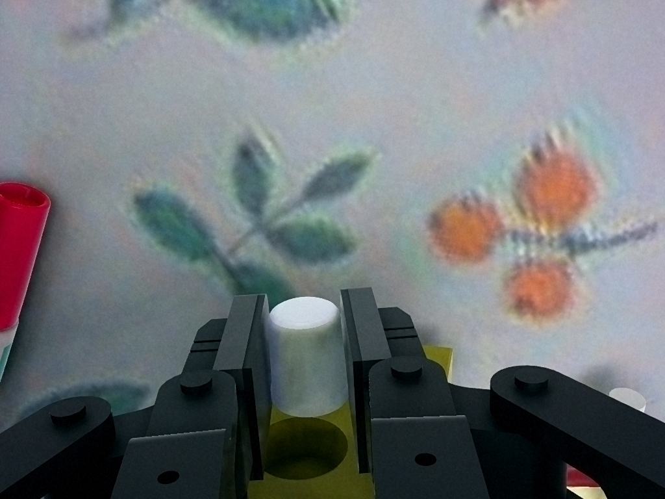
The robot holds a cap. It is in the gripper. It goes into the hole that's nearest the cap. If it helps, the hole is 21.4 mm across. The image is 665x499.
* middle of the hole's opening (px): [300, 446]
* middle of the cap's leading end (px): [310, 394]
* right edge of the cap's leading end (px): [349, 390]
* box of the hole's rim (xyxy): [252, 417, 347, 479]
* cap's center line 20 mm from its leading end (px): [303, 310]
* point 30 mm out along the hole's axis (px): [293, 329]
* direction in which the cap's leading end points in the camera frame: [0.06, 0.92, 0.39]
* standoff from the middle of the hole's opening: 16.1 mm
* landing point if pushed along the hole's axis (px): [313, 454]
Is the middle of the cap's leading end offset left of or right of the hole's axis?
right
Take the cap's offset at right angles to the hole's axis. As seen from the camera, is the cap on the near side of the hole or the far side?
near
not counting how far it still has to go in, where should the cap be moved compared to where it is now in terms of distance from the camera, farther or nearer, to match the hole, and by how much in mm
farther, 3.2 mm
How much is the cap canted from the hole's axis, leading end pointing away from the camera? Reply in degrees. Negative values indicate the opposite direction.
-1
